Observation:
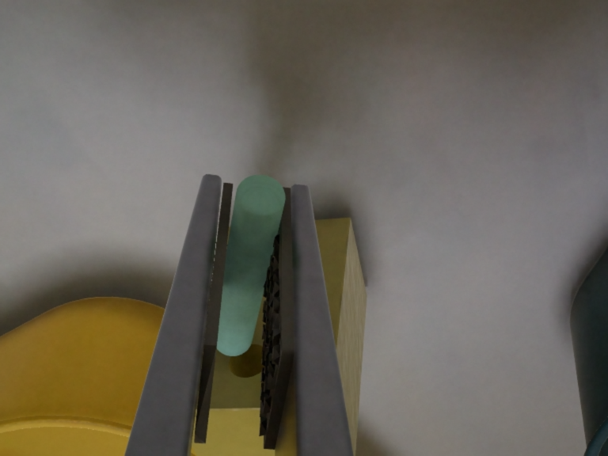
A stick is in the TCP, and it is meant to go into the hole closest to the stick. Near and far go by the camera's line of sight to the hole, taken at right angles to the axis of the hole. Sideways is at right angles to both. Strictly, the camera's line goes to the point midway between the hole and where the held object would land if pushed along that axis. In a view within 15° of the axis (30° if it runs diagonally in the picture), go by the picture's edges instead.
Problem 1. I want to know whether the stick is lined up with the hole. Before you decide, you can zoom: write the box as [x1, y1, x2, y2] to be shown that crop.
[110, 170, 330, 390]
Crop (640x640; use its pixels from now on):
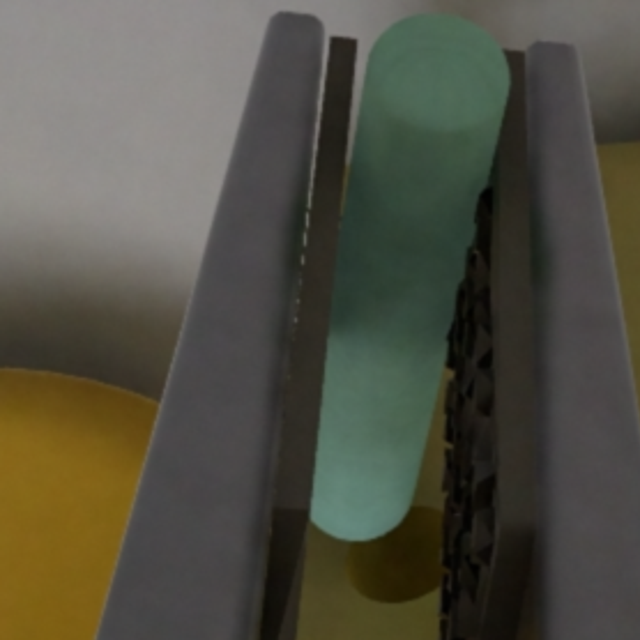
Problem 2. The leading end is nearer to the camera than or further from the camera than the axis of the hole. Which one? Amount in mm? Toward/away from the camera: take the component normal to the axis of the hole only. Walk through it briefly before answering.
Leading end at (356, 487), hole at (404, 553)
Gap along the axis ≈ 5.8 mm
Pushed straight in, it lands at (372, 527)
Its miss has a component of 36.7 px further from the camera
Scale that way ≈ 7.87 px/mm
Offset = 36.7 / 7.87 = 4.7 mm
=> further, 4.7 mm
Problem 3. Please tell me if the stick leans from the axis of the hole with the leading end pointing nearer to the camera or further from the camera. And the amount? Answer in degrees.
further, 26°
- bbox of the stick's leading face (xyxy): [298, 434, 413, 542]
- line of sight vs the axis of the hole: 42°
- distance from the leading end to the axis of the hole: 5.0 mm
